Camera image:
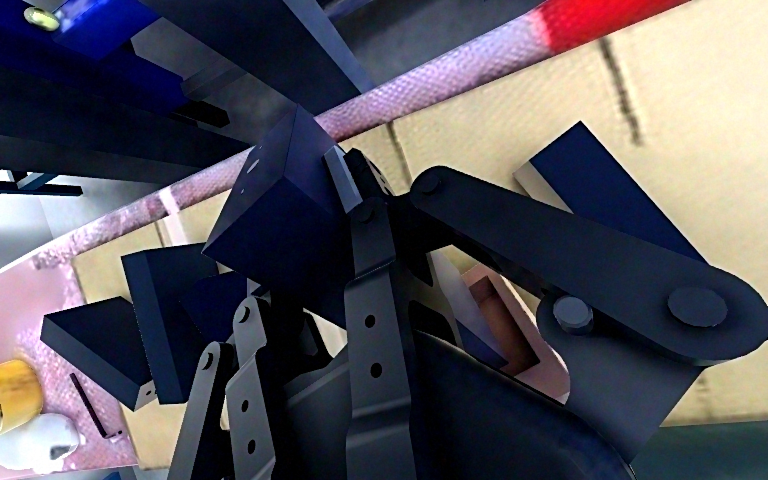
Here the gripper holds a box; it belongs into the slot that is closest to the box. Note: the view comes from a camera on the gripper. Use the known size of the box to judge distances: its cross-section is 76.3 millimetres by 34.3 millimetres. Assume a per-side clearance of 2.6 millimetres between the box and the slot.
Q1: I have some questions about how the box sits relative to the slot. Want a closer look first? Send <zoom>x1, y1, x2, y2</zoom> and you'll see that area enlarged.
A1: <zoom>130, 80, 530, 480</zoom>
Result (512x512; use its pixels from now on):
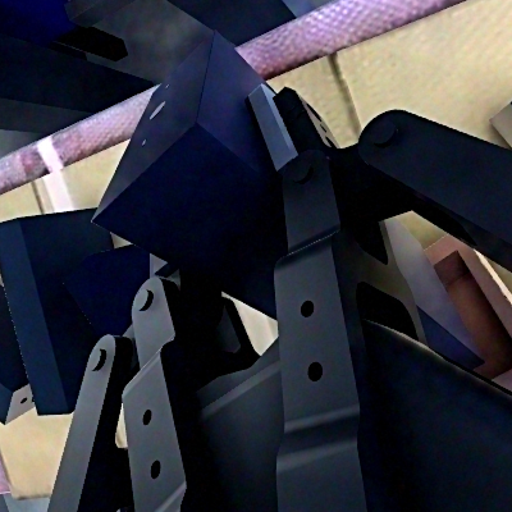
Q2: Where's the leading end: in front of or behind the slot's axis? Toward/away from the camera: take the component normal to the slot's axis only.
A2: behind
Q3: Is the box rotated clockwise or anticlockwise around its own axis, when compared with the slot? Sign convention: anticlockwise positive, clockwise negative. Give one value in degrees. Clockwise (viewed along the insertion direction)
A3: -0.7
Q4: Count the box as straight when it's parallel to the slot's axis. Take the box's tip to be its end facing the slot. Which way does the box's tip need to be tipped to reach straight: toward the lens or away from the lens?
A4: Toward the lens, by 15.0°.
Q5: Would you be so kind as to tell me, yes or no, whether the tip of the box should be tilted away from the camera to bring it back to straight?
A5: No
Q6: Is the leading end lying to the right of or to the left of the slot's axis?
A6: left
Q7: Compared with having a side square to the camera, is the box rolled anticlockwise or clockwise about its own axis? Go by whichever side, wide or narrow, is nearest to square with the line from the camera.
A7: clockwise
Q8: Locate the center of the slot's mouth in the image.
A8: (451, 314)
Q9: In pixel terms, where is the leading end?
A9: (419, 309)
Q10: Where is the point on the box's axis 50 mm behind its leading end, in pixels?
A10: (366, 266)
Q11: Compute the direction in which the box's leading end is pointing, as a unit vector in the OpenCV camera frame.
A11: [0.61, 0.55, 0.57]
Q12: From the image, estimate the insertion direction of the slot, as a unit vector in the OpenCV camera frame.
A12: [0.67, 0.66, 0.34]
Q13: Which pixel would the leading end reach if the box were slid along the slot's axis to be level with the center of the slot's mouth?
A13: (430, 320)
